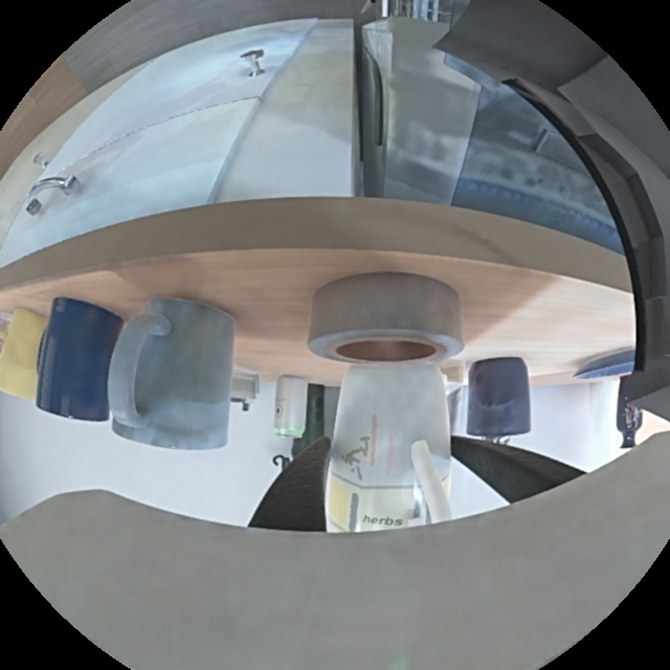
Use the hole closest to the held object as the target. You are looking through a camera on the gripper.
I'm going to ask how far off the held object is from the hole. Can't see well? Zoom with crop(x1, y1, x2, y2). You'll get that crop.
crop(200, 290, 560, 650)
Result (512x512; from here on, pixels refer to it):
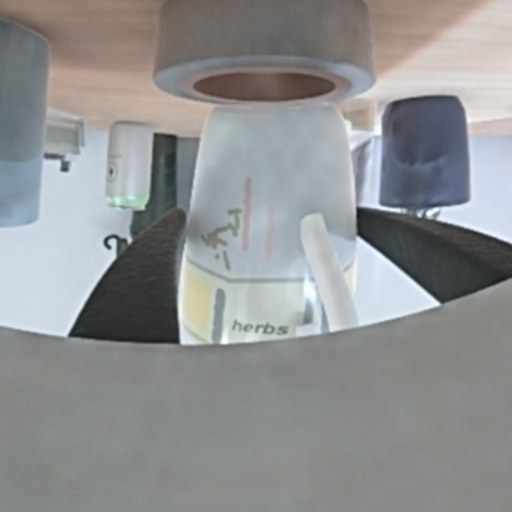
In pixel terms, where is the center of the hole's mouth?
(264, 89)
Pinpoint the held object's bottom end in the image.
(275, 105)
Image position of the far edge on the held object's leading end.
(274, 103)
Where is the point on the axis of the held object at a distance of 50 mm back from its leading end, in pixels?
(271, 232)
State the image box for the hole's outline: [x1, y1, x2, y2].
[192, 71, 335, 101]
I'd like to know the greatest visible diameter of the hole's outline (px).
143 px
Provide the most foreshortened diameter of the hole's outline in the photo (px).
31 px
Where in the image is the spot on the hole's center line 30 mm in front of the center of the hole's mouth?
(262, 165)
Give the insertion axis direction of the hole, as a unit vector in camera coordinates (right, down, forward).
[0.05, -0.96, 0.27]
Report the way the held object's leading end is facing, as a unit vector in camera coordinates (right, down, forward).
[0.00, -1.00, 0.07]
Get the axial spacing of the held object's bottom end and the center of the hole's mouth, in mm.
7.7 mm
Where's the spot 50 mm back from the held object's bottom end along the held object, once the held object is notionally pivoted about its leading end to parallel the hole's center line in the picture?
(270, 239)
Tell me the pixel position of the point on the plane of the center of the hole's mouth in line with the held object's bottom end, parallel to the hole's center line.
(275, 85)
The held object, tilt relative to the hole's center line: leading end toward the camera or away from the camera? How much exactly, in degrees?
Toward, 11.9 degrees
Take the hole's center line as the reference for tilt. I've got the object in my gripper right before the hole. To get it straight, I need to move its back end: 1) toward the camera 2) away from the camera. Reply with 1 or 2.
1
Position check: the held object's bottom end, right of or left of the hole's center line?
Right
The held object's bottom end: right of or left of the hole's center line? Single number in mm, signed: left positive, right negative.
-4.2
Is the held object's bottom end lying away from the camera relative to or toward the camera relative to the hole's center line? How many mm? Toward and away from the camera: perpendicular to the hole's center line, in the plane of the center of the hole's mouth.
Hard to tell from this view: probably between 9.0 mm toward and 3.0 mm away. A closer look or another angle would help.
